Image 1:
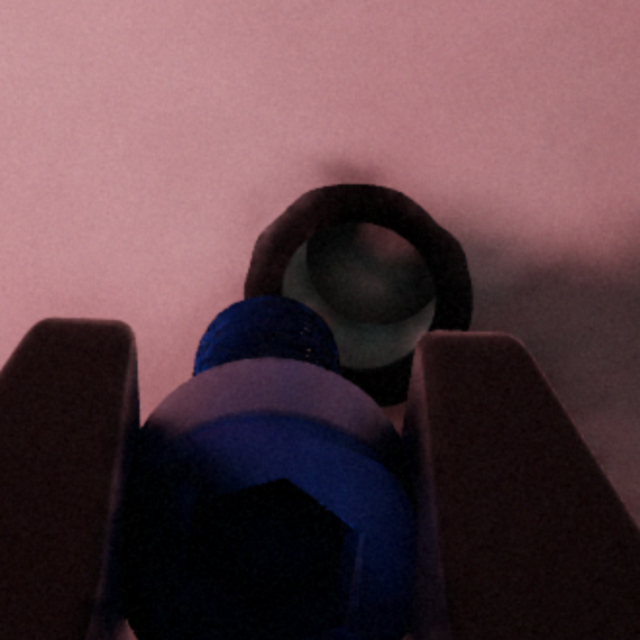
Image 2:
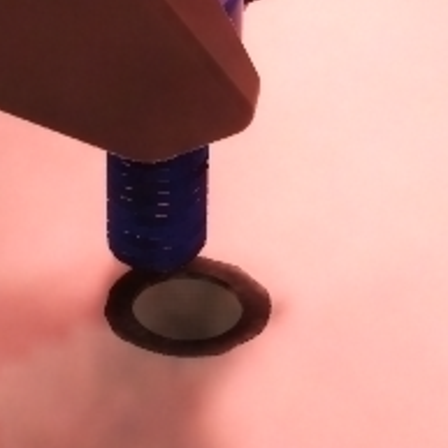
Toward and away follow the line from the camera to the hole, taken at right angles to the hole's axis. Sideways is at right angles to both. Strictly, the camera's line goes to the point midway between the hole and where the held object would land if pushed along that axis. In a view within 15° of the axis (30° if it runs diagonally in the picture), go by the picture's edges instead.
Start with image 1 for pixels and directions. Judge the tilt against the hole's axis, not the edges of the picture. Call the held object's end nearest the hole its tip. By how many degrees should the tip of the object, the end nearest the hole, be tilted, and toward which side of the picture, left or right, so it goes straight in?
8.5° to the right

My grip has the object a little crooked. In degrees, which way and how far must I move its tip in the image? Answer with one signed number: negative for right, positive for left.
-8.5°

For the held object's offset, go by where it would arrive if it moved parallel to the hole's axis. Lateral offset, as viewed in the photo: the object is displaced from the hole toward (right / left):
Left

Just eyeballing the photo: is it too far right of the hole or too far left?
It's too far left.

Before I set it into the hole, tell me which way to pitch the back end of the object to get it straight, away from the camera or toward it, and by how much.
Away from the camera by 4.8°

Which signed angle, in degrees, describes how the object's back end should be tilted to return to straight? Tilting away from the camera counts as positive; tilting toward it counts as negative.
+4.8°

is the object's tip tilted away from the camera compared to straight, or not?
yes

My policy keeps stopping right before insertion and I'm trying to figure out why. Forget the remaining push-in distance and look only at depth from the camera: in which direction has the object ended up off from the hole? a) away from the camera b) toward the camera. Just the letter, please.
a
